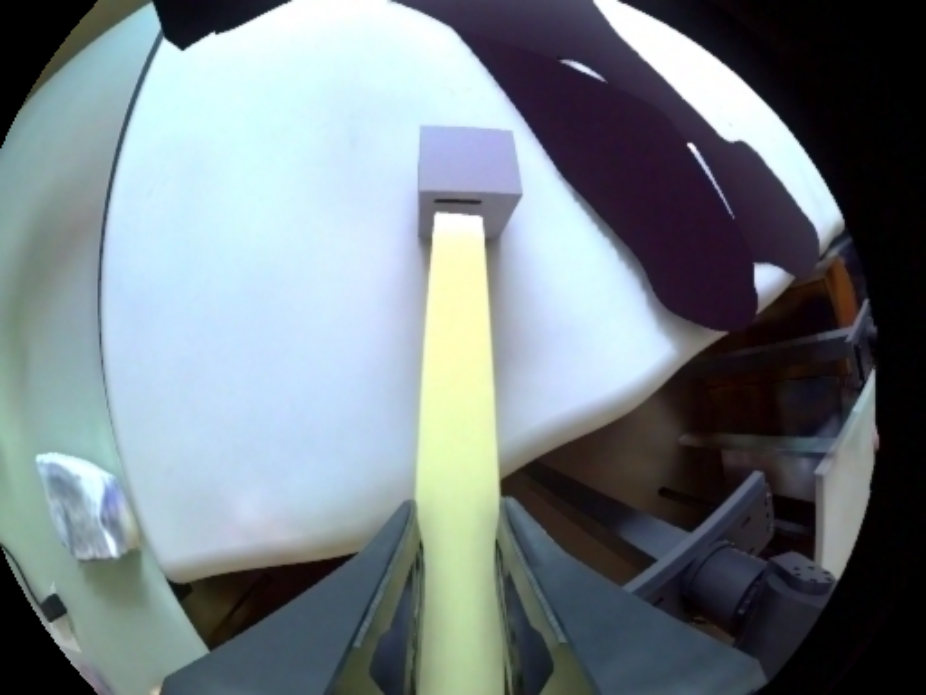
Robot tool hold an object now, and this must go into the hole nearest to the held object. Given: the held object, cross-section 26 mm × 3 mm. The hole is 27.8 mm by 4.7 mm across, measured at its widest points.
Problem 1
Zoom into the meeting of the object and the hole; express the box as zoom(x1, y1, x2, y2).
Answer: zoom(340, 120, 590, 370)
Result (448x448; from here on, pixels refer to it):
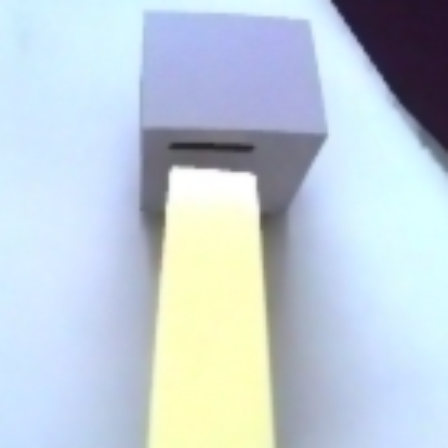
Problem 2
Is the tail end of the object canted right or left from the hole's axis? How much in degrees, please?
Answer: 2 deg left
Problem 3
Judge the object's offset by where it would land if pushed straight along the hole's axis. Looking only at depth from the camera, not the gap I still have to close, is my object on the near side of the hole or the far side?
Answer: It's on the near side.
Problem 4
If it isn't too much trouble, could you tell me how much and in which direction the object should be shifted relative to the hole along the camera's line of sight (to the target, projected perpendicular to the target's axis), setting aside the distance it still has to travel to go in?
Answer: 4 mm away from the camera
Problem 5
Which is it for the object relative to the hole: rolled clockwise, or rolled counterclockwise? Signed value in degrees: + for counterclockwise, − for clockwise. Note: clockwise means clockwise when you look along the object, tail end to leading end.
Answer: 0
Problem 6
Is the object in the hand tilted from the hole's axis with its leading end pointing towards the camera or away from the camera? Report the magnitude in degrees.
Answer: 27 deg away
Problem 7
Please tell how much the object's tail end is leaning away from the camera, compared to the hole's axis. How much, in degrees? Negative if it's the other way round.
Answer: -27
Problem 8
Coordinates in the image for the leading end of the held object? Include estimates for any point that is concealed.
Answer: [213, 174]
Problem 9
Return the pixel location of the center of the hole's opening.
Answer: [212, 147]
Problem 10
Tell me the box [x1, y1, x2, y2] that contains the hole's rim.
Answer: [168, 142, 255, 151]
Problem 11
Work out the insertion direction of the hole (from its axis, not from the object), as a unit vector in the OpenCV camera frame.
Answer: [-0.05, -0.99, 0.14]
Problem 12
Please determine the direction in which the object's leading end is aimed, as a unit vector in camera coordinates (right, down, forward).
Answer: [0.00, -0.82, 0.58]
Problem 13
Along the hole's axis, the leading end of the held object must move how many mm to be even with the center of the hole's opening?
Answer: 12 mm
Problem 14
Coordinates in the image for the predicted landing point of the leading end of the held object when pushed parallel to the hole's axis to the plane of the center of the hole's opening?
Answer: [211, 141]
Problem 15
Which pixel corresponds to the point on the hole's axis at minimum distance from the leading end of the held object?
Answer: [213, 179]
